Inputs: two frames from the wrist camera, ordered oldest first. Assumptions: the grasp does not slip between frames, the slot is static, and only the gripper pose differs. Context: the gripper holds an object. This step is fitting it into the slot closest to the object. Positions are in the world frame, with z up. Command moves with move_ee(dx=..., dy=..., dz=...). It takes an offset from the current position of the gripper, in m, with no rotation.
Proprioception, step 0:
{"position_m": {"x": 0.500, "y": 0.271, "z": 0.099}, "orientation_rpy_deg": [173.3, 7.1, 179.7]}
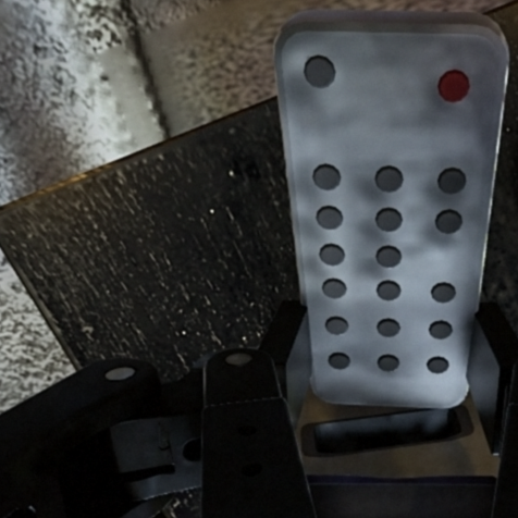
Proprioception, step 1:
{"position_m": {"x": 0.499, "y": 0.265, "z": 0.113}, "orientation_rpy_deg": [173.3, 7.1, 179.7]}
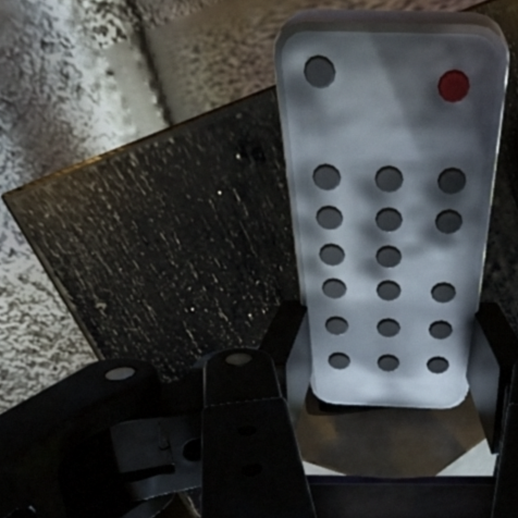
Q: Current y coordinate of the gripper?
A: 0.265
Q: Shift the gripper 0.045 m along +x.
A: move_ee(dx=0.045, dy=0.000, dz=0.000)
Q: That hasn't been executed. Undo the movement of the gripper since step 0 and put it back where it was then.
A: move_ee(dx=0.001, dy=0.006, dz=-0.014)
